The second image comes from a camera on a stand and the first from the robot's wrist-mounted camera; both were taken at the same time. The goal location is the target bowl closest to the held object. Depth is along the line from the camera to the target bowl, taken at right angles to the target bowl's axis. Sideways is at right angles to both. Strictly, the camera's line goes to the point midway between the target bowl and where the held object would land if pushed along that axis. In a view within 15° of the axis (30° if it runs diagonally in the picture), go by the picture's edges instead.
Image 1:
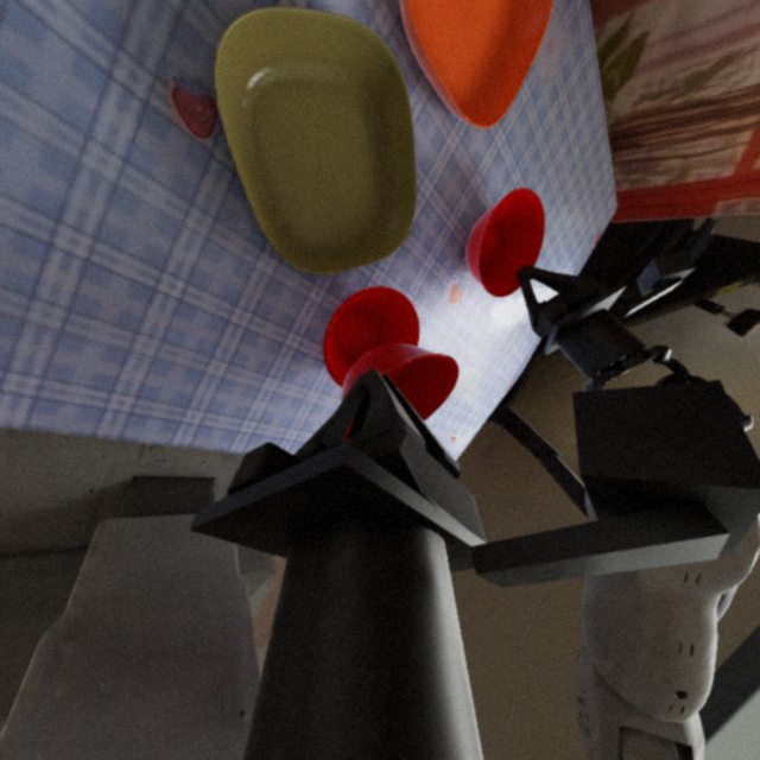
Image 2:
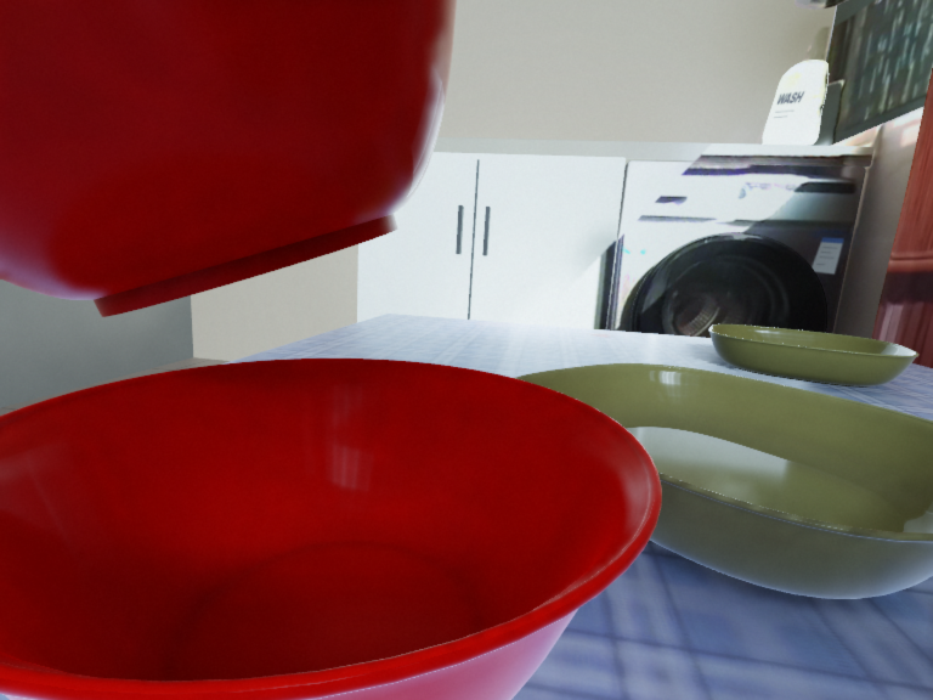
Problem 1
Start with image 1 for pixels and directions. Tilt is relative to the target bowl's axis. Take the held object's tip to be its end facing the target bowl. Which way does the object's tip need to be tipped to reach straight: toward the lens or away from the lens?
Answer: Away from the lens, by 13°.
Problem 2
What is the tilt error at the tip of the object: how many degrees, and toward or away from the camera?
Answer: 13° toward the camera
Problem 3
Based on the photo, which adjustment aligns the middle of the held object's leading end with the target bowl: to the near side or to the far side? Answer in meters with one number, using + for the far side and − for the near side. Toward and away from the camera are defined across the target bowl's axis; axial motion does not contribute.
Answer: +0.0053
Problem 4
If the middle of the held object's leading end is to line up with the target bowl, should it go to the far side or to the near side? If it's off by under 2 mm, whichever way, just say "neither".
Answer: far side
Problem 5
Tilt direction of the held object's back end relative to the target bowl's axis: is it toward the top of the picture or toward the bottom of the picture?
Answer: down
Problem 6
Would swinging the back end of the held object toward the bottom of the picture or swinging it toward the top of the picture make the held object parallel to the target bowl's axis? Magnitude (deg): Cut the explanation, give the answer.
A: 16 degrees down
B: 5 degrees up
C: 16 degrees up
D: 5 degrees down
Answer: C
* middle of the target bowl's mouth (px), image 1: [376, 344]
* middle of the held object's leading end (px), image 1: [375, 368]
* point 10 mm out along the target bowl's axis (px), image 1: [381, 347]
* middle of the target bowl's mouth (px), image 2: [337, 422]
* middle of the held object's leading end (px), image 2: [263, 267]
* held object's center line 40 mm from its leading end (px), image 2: [169, 35]
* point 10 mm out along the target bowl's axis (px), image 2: [337, 369]
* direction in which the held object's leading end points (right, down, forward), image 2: [0.26, 0.91, 0.31]
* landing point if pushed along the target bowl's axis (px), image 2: [266, 401]
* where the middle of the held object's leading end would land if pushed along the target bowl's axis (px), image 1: [362, 357]
